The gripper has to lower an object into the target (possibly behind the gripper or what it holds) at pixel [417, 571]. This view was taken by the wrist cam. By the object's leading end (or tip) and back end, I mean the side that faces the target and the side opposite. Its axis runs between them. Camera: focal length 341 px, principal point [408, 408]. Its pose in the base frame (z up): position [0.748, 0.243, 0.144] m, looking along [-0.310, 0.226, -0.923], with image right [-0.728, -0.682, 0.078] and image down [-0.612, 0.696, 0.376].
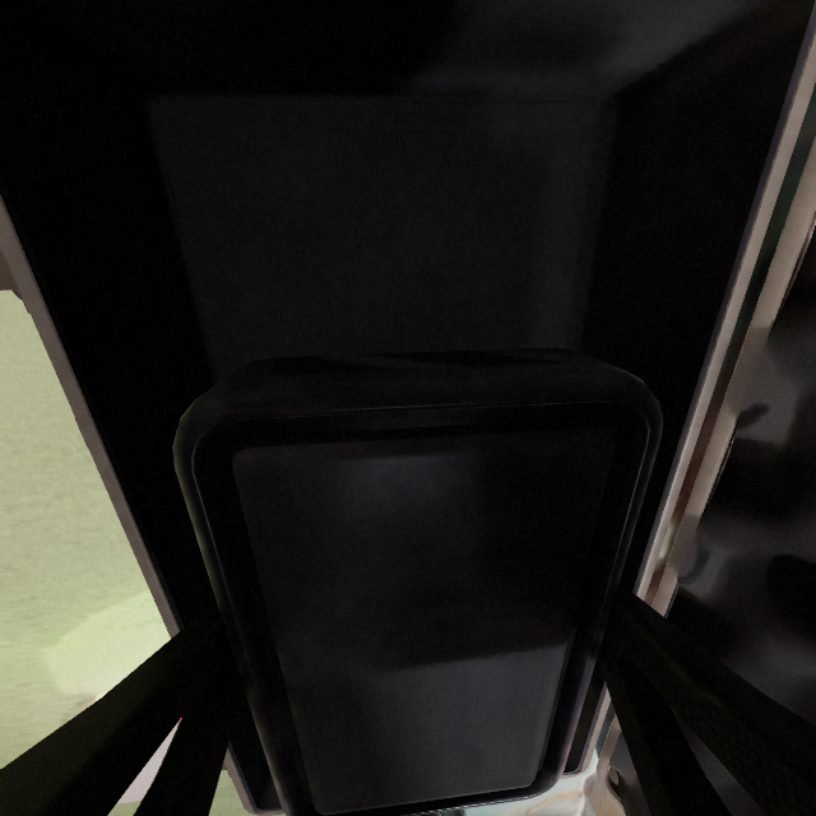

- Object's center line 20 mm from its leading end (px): [430, 673]
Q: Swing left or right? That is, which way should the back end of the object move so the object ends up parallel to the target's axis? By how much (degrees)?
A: Left, 1°
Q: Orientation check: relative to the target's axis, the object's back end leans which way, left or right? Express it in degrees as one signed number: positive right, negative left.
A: 1
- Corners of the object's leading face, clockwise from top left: [201, 360], [616, 345], [535, 724], [298, 754]
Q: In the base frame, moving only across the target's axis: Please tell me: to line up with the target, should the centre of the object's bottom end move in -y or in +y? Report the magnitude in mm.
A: -y, 5.4 mm
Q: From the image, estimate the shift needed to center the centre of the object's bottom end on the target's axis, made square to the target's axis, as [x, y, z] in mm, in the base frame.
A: [5.6, -5.4, 0.0]
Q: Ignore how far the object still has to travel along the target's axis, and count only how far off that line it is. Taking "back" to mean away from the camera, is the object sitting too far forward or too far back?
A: too far back
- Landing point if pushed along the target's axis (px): [418, 590]
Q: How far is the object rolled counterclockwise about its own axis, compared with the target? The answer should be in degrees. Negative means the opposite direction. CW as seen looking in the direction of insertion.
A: -1
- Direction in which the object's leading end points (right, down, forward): [-0.09, -0.37, 0.92]
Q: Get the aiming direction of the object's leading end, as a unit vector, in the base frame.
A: [0.01, 0.01, -1.00]
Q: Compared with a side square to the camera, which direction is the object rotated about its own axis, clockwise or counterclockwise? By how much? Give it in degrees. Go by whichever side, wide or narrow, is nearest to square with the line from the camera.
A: Clockwise, 6°
